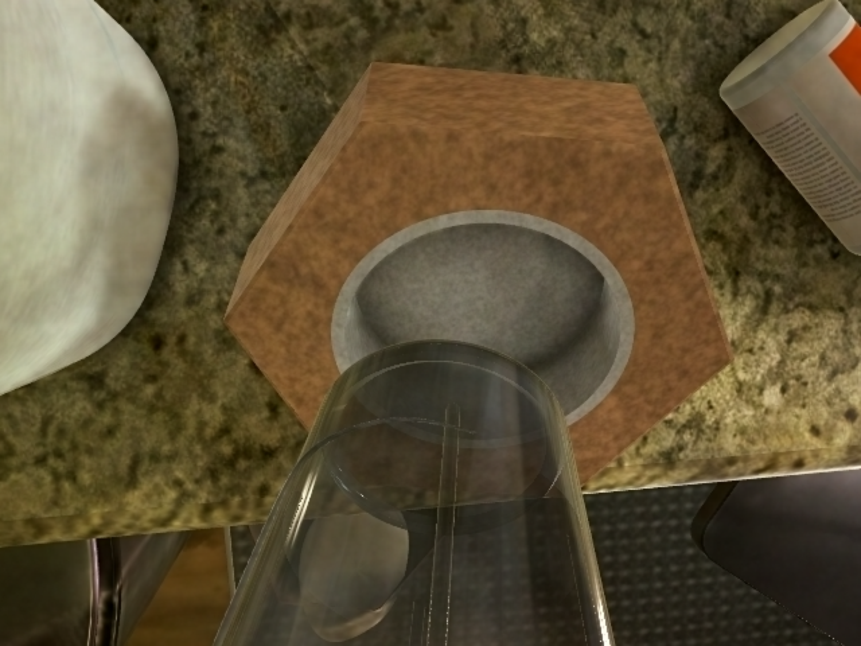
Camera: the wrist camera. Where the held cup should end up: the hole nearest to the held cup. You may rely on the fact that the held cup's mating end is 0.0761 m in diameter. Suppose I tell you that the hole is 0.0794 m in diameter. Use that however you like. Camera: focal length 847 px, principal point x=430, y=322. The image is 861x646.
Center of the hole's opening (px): x=481, y=342
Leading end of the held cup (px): x=442, y=435
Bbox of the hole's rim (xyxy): [344, 223, 620, 439]
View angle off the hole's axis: 38.6°
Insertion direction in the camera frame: [0.01, -0.61, 0.80]
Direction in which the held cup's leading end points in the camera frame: [0.07, -0.56, 0.82]
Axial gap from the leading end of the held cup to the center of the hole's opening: 18.0 mm
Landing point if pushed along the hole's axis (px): x=442, y=393
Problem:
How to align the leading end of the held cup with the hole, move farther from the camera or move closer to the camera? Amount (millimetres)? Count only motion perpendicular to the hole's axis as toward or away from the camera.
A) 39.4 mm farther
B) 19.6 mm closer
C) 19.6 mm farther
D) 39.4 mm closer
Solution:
B
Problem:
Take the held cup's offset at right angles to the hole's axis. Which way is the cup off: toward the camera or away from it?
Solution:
Away from the camera, 19.6 mm.
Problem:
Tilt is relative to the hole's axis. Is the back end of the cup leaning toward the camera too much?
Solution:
Yes
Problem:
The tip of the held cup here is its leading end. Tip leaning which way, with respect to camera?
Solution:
Away from the camera.
